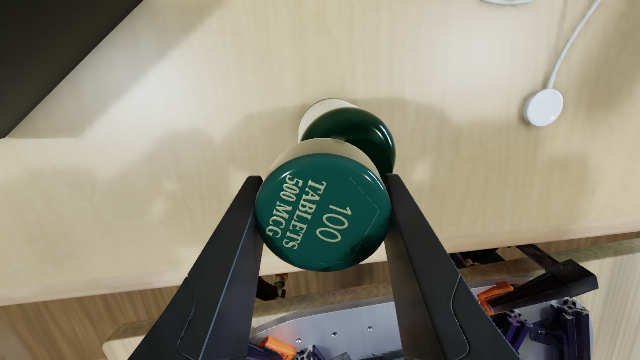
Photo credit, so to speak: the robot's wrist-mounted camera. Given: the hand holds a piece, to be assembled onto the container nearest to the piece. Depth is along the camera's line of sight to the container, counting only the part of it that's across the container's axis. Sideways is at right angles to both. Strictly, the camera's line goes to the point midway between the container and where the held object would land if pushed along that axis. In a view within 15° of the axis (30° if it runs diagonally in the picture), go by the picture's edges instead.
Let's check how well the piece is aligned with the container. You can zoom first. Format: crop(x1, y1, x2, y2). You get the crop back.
crop(200, 50, 470, 320)
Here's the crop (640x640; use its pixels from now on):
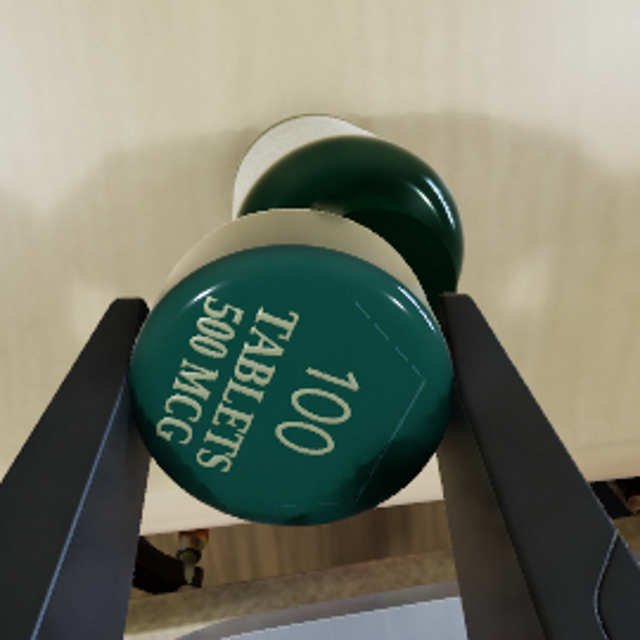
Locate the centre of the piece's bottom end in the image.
[292, 339]
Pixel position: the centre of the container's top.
[371, 295]
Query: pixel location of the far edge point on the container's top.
[398, 369]
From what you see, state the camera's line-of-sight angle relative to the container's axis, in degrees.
21°
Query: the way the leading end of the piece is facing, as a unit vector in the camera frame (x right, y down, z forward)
[0.03, -0.41, 0.91]
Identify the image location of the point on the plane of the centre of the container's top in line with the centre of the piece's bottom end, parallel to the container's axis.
[282, 292]
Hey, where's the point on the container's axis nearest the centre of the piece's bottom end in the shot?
[398, 342]
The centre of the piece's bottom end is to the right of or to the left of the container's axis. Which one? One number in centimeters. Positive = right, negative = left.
-1.43
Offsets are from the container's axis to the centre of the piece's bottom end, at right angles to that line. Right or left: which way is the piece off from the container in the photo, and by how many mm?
Left, 14.3 mm
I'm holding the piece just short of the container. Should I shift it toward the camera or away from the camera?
I should shift it away from the camera.
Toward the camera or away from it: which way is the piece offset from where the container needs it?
Toward
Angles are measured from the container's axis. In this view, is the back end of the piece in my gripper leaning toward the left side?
Yes
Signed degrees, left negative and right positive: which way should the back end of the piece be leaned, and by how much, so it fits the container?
+7°
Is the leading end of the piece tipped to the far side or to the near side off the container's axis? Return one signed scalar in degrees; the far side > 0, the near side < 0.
-3
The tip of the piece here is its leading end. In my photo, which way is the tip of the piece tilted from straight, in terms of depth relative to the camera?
Toward the camera
